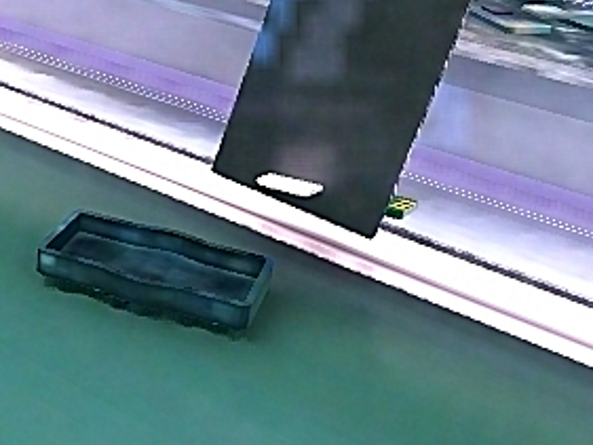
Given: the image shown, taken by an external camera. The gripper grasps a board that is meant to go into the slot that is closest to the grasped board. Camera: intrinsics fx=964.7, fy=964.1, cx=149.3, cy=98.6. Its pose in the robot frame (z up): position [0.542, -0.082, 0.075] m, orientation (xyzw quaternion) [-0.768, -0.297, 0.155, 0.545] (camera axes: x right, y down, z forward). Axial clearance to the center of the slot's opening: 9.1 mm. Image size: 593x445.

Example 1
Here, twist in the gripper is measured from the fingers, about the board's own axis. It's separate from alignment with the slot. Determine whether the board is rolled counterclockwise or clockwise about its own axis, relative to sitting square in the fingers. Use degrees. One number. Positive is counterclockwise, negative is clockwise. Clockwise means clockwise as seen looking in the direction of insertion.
-9
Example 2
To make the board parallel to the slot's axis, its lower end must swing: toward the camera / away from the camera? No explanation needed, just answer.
away
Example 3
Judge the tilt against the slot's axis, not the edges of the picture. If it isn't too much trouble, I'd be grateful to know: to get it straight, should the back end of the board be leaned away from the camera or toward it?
Toward
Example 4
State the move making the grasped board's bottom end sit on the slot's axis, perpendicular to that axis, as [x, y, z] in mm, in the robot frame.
[-14.1, -21.1, 0.0]
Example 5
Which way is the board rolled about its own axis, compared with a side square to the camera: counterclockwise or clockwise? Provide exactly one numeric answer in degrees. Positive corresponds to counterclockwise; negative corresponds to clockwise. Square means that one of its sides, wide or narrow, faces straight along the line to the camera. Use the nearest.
-16
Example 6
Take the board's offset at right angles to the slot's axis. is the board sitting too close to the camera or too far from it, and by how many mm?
too far from the camera, 11.0 mm
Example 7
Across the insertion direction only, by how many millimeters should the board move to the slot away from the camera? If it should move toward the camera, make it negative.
-11.0 mm
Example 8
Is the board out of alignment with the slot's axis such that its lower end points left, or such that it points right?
left
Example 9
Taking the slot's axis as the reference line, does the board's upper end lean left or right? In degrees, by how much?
3° right
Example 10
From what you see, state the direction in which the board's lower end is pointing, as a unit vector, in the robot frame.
[0.07, -0.22, -0.97]
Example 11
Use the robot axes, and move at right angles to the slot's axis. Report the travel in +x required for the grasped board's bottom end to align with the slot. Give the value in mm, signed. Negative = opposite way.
-14.1
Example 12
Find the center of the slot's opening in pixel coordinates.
[156, 254]
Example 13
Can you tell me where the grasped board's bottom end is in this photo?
[317, 189]
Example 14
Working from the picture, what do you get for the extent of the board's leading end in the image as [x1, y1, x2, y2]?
[220, 163, 417, 220]
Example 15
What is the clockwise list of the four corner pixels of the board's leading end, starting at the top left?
[220, 171], [246, 163], [417, 208], [400, 220]
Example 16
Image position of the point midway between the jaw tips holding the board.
[305, 185]
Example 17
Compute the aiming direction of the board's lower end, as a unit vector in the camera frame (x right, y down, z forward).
[-0.17, 0.98, 0.14]
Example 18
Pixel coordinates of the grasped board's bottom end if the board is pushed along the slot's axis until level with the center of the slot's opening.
[309, 241]
